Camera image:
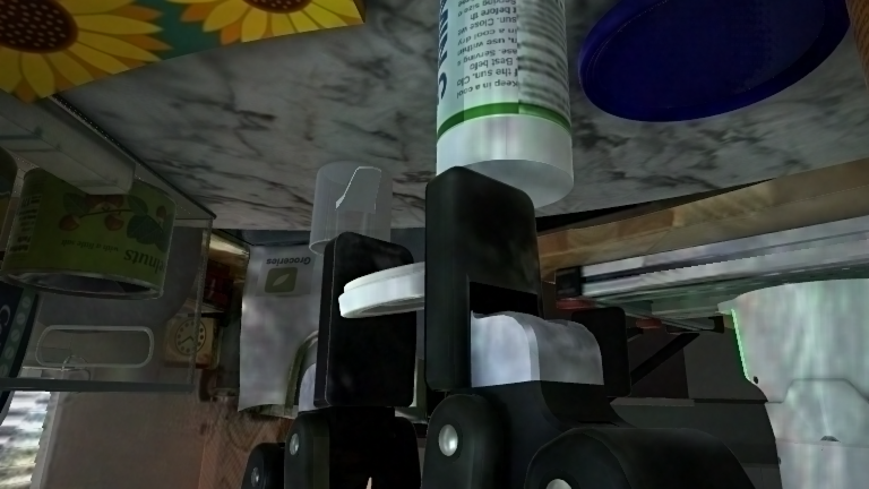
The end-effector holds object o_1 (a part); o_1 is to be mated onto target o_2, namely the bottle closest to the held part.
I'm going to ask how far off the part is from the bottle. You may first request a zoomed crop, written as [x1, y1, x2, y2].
[200, 0, 670, 470]
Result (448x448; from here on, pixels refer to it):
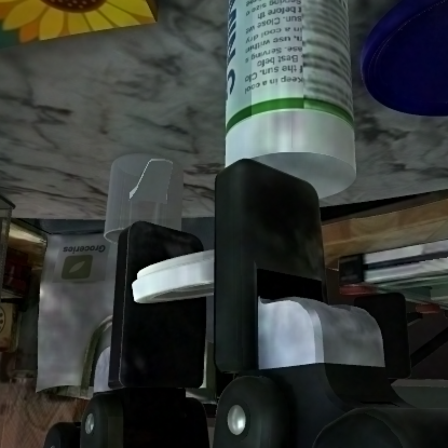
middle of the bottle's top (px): [289, 180]
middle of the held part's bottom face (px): [210, 261]
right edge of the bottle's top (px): [355, 180]
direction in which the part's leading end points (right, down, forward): [-0.18, -0.96, 0.19]
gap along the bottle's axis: 19.0 mm
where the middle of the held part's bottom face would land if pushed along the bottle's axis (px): [212, 179]

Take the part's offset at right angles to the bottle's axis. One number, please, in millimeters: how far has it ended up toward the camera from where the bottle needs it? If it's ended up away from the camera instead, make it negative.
+1.0 mm

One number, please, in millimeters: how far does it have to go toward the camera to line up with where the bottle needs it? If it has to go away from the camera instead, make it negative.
-1.0 mm

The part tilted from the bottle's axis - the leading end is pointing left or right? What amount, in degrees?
11 degrees left

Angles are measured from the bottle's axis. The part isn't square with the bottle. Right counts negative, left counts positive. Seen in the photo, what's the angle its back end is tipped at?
-11°

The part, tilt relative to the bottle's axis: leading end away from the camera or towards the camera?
towards

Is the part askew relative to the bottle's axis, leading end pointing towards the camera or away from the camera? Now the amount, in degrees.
5 degrees towards
